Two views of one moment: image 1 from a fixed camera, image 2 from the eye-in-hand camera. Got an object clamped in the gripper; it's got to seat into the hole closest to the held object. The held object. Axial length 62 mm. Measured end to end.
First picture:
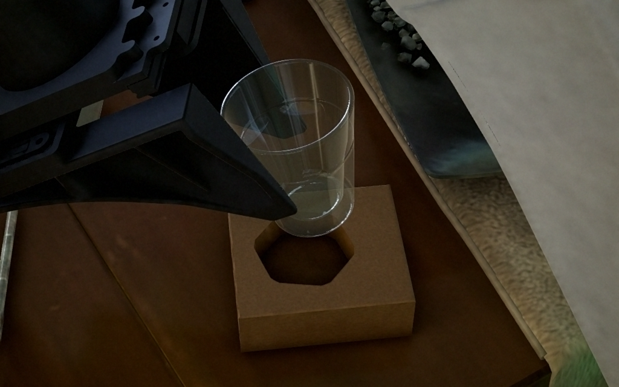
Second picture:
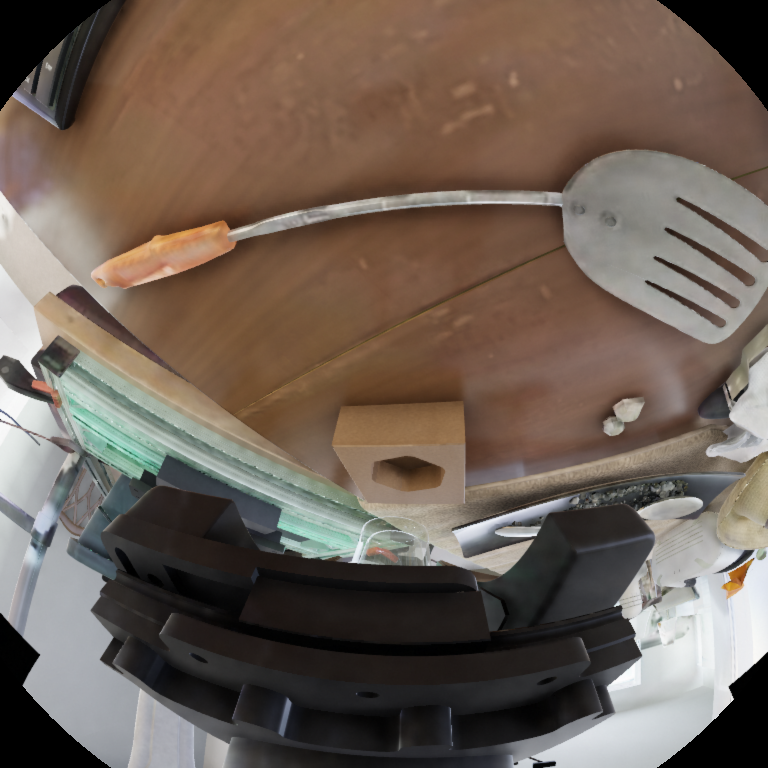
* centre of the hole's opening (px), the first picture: x=304, y=247
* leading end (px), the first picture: x=313, y=207
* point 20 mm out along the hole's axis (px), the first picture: x=304, y=219
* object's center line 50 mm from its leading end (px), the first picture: x=292, y=126
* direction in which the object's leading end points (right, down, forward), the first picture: [0.18, 0.66, 0.73]
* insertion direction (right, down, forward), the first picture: [0.00, 0.65, 0.76]
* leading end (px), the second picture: x=395, y=530
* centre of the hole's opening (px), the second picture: x=407, y=475
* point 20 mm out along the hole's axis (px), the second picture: x=404, y=507
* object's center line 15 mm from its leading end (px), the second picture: x=392, y=555
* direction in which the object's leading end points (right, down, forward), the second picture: [0.11, -0.60, 0.80]
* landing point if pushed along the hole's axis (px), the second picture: x=400, y=478
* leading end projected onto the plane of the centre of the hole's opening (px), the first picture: x=313, y=253
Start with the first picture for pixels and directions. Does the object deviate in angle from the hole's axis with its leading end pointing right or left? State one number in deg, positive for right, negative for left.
10
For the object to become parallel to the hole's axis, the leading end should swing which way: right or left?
left
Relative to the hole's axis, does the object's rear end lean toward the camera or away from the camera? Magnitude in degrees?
away, 1°
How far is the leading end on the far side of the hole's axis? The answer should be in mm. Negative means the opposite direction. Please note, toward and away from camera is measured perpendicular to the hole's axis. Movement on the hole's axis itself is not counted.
-3.8
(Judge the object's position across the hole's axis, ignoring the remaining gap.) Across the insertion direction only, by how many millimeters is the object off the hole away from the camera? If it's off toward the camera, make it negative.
-3.8 mm
